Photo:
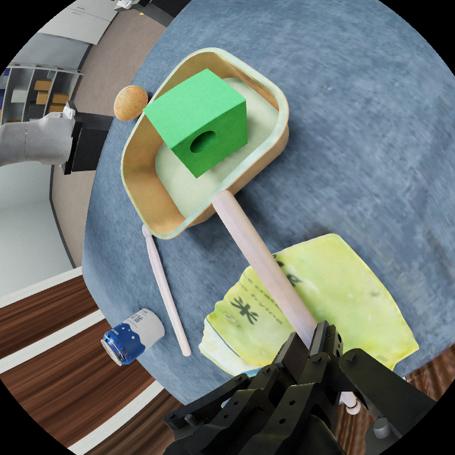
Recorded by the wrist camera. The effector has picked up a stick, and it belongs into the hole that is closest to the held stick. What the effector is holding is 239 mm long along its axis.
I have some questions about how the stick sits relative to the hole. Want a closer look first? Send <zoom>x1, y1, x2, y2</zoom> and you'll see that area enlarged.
<zoom>120, 70, 310, 260</zoom>
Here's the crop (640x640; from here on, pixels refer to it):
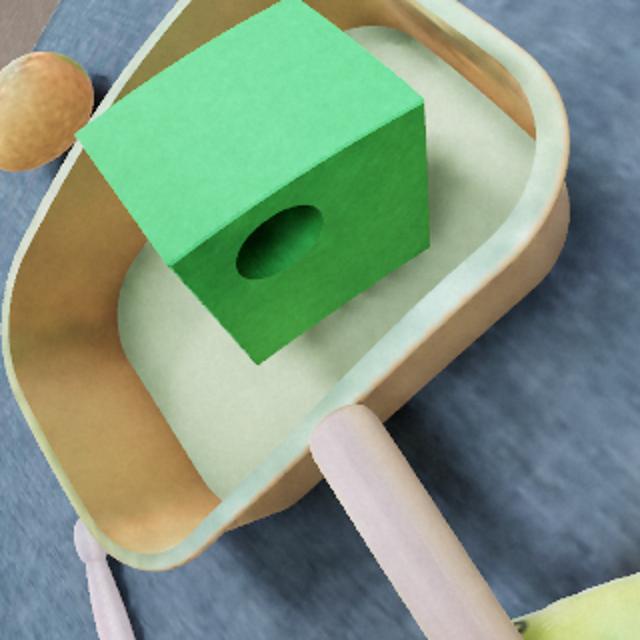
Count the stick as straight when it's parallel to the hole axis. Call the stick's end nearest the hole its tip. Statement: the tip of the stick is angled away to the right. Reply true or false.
true
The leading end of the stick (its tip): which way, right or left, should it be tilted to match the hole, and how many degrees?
Left, 2°
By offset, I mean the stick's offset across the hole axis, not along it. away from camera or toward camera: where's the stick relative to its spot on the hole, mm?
away from camera, 9.4 mm
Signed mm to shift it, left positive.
-13.4 mm
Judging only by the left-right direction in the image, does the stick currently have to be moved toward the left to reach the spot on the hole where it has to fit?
No
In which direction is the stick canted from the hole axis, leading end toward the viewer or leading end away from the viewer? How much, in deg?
away, 4 degrees
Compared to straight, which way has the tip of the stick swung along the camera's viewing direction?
Away from the camera
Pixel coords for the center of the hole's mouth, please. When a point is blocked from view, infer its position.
[280, 243]
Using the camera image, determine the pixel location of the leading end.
[333, 419]
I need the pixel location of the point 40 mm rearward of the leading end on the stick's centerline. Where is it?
[446, 586]
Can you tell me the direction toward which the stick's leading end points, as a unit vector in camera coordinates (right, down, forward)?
[-0.54, -0.82, 0.17]
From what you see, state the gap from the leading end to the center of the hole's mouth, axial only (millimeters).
34.4 mm
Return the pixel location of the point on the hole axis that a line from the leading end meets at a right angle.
[380, 366]
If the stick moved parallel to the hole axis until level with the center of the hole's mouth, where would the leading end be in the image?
[243, 299]
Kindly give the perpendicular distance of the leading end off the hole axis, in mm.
16.3 mm
